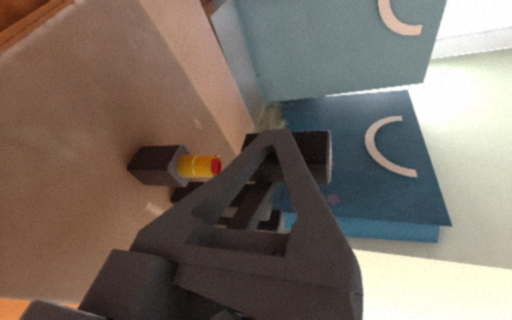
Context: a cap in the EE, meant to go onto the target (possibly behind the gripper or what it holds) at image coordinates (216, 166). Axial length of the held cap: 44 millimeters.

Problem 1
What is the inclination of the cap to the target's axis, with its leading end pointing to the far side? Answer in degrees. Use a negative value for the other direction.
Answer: -0.2
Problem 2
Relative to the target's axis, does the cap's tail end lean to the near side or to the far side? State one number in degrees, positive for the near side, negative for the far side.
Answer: -0.2
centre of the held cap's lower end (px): (248, 157)
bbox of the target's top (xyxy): [210, 155, 221, 177]
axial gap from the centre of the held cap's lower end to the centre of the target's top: 21 mm
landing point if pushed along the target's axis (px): (215, 157)
